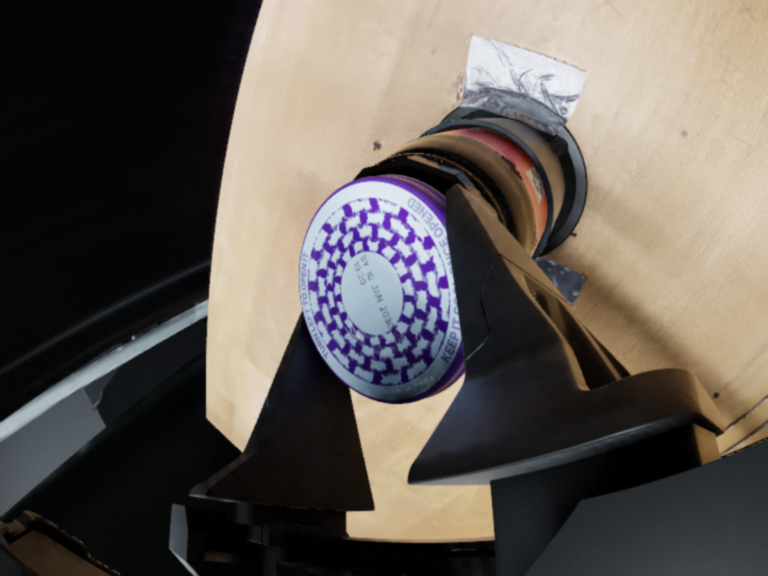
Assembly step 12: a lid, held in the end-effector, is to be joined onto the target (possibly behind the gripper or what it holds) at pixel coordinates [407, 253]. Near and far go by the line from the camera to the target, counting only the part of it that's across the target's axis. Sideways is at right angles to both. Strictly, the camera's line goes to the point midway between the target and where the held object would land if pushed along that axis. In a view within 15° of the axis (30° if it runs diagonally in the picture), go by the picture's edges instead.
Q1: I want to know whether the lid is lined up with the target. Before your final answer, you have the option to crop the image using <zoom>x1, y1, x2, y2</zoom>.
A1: <zoom>190, 10, 620, 440</zoom>
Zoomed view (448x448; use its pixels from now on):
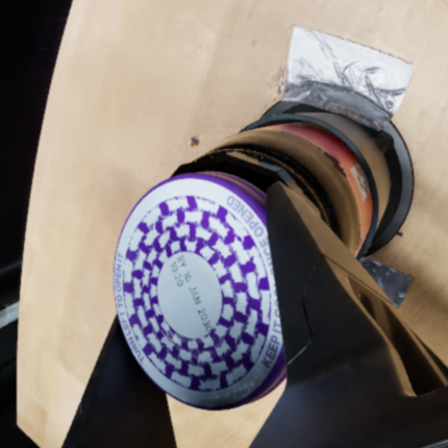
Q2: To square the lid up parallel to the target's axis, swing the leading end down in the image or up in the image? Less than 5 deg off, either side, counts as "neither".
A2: up
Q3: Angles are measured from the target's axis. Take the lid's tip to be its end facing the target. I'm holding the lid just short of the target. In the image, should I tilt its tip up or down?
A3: Up
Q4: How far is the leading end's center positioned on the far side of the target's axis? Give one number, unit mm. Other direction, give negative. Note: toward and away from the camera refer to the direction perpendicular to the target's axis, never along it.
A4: 5
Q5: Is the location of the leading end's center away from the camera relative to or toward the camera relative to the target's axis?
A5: away
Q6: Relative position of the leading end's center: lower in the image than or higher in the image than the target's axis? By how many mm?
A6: lower, 4 mm
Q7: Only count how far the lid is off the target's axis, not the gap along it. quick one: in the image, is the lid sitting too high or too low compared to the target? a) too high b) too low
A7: b
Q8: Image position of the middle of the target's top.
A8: (226,253)
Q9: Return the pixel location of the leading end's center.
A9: (203,292)
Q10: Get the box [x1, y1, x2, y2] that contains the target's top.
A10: [147, 155, 323, 338]
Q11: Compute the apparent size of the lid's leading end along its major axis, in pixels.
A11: 235 px
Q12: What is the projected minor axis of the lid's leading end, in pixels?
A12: 182 px
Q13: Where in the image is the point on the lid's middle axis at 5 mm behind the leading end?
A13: (191,294)
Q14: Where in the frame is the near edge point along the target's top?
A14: (299,193)
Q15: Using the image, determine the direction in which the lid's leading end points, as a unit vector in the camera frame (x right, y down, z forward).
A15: [0.65, -0.13, 0.75]
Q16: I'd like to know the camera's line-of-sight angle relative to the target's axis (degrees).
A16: 33.5 deg
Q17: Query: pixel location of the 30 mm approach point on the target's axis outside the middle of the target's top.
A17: (173,294)
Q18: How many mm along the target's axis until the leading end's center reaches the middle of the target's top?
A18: 15 mm
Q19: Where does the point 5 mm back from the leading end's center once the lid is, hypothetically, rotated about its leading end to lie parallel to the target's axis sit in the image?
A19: (194,299)
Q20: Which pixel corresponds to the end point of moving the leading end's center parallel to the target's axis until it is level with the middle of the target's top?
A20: (226,273)
